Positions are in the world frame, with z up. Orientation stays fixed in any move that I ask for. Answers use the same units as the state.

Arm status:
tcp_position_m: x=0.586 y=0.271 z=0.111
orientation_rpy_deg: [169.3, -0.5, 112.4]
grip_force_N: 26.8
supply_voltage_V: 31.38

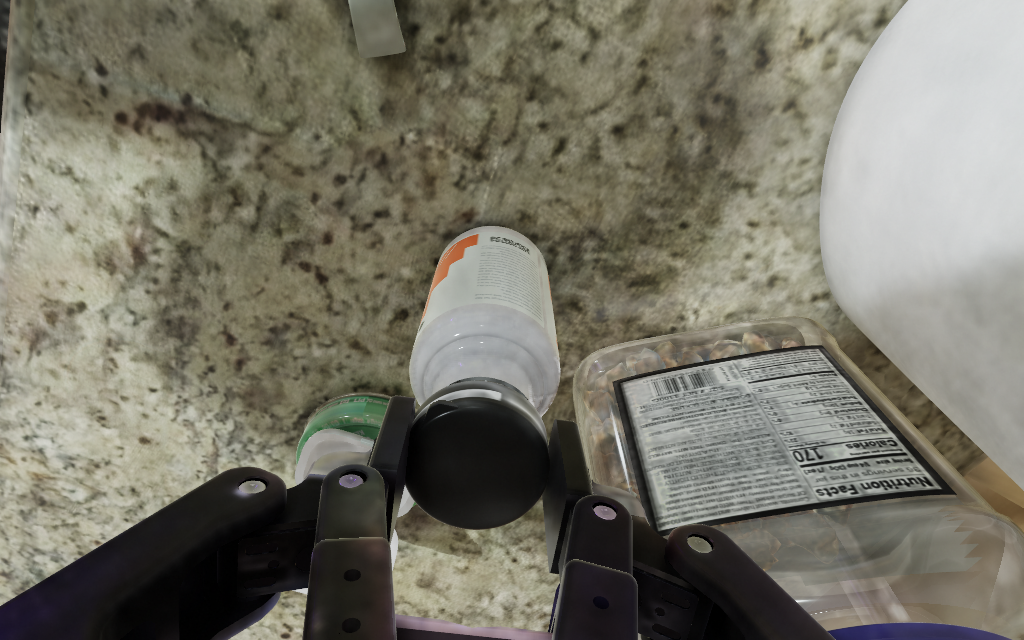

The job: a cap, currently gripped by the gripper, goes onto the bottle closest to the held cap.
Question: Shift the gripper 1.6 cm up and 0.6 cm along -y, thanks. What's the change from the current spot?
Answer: x=0.000 y=-0.006 z=0.016
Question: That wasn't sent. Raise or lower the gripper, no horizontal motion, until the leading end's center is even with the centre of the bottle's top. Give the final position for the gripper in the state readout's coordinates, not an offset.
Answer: x=0.586 y=0.271 z=0.106
